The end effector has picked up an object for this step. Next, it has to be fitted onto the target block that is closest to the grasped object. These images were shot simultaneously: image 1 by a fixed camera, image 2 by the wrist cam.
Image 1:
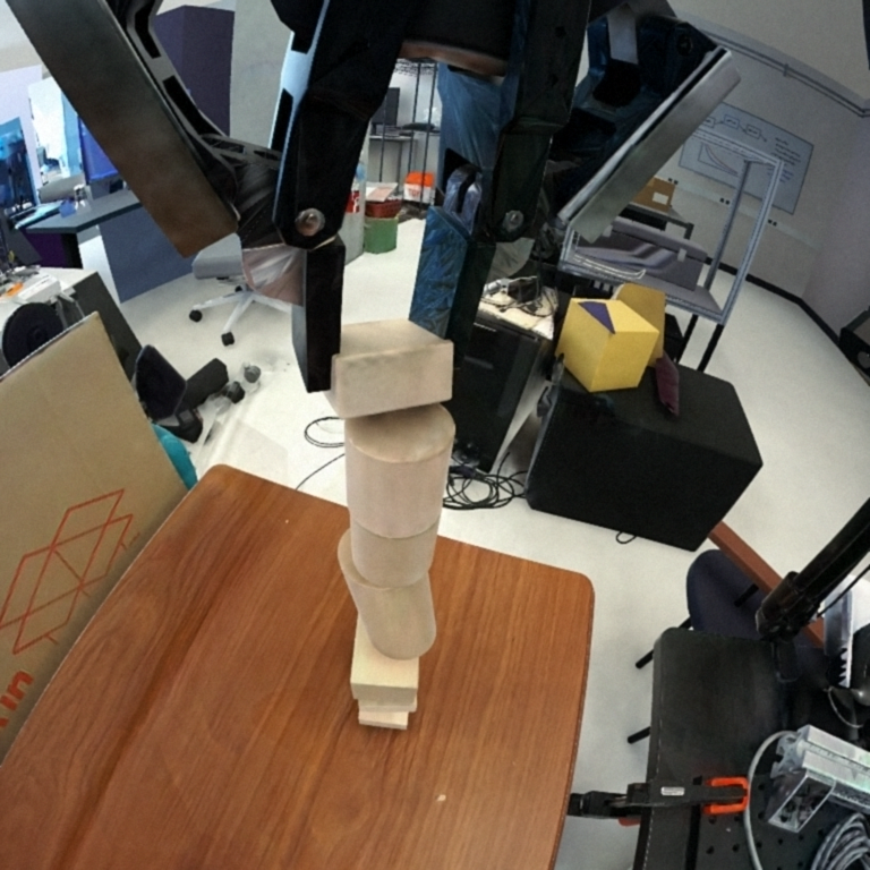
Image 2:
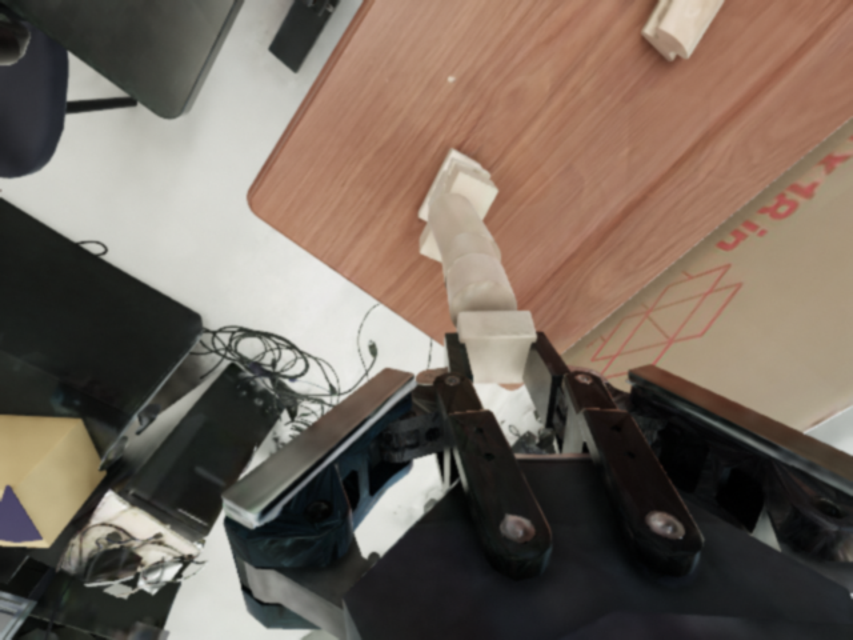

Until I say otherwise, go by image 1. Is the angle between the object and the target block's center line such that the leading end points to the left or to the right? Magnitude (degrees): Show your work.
Leading end at [379, 389]
10 mm back along its center line: [378, 352]
If it were straight, that would be at [380, 356]
The difference has a component of 3.3 px to the left
At about 3.97 px/mm, that's 3.3 / 3.97 = 0.8 mm
Its tail end leans asin(0.8 / 10) = 5° that way, so its leading end points to the right
Answer: 5° right
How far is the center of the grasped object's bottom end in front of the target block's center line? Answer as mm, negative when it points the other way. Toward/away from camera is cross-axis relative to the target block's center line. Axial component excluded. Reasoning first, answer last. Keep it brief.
Image 1: leading end at [379, 389], target block at [400, 421]
Image 2: leading end at [490, 335], target block at [483, 311]
Let g be the gap along the axis, d the offset away from image 1's camera, and s the offset to the right in image 1
s ≈ -5.9 mm
In image 1 it looks 8.1 mm out along the axis: 0.77 g + 0.63 d + 0.02 s = 8.1
In image 2 it looks -0.1 mm across the axis (right is positive): -0.63 d - 0.77 s = -0.1
Solving: g = 4.6 mm, d = 7.4 mm
Answer: -7.4
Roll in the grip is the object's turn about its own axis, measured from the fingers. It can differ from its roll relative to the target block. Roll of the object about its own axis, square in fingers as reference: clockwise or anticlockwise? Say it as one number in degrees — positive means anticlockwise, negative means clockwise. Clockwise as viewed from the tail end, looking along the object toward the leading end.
1
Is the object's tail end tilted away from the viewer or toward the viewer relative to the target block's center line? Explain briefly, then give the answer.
Leading end at [379, 389]
10 mm back along its center line: [378, 352]
If it were straight, that would be at [380, 356]
The difference has a component of 4.7 px away from the viewer
At about 2.04 px/mm, that's 4.7 / 2.04 = 2.3 mm
Its tail end leans asin(2.3 / 10) = 13° that way, so its leading end points toward the viewer
Answer: away
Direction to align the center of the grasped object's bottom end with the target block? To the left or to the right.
right
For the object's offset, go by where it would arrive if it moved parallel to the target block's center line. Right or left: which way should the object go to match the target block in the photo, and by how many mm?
Right, 5.9 mm
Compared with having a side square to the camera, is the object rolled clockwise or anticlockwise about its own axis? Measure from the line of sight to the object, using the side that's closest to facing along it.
anticlockwise
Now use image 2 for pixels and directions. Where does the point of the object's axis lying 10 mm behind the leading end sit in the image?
[492, 353]
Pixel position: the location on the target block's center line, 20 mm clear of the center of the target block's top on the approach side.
[490, 337]
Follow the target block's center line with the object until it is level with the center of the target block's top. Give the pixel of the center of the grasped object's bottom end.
[488, 329]
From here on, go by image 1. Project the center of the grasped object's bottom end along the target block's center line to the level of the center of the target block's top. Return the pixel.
[378, 403]
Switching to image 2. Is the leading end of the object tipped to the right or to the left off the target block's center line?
right
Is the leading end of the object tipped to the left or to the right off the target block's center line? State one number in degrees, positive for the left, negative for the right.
-5
